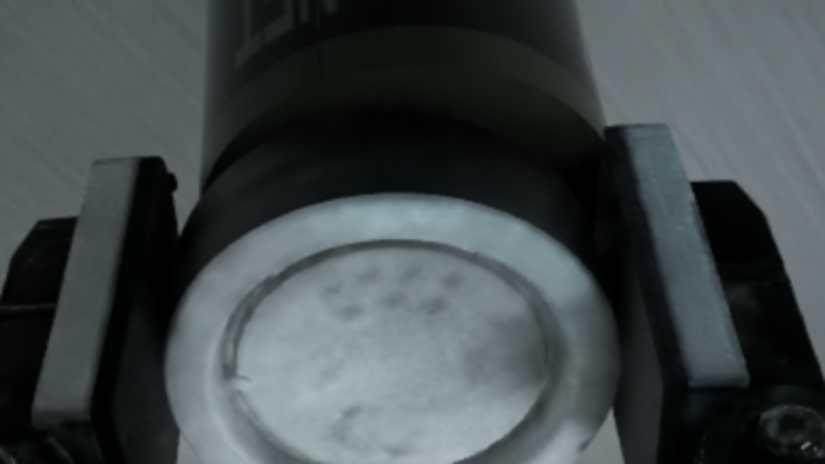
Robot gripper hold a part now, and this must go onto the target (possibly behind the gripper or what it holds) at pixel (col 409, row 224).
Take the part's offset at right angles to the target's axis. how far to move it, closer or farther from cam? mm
closer, 3.1 mm

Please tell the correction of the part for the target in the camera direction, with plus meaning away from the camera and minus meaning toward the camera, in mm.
-3.1 mm

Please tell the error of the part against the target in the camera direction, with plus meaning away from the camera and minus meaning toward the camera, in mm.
+3.1 mm

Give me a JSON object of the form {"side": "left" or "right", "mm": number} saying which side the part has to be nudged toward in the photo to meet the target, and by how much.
{"side": "right", "mm": 2.8}

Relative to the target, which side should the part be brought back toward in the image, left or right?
Right

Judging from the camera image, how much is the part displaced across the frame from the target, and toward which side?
2.8 mm toward the left

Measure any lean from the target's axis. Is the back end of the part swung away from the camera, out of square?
No
